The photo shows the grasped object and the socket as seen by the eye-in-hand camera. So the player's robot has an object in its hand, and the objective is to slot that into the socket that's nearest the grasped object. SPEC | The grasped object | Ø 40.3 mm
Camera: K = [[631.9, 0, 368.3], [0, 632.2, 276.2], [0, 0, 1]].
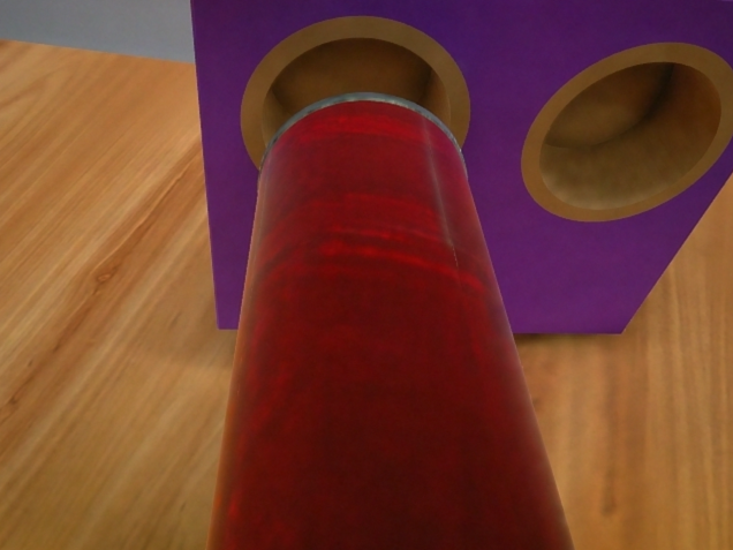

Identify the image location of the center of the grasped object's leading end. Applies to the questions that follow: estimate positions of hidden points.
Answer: x=362, y=188
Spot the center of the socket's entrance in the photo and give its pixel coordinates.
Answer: x=356, y=127
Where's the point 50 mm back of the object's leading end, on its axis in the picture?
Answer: x=376, y=394
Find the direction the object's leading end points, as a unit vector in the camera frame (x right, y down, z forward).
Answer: [-0.05, -0.67, 0.74]
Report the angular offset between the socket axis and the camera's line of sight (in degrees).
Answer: 35°
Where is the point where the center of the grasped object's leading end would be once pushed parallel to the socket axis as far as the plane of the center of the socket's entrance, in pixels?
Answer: x=355, y=124
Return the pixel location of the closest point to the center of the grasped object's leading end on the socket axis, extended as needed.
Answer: x=364, y=190
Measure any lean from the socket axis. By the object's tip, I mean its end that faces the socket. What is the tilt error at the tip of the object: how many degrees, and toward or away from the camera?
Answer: 6° away from the camera
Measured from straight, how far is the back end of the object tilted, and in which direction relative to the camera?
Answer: 6°, toward the camera
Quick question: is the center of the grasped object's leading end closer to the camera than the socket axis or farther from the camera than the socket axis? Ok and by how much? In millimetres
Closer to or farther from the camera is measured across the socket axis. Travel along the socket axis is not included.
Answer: Closer, 1 mm
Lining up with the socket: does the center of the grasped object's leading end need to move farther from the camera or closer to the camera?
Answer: Farther
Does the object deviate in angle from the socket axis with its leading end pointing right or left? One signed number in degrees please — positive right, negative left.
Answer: 1
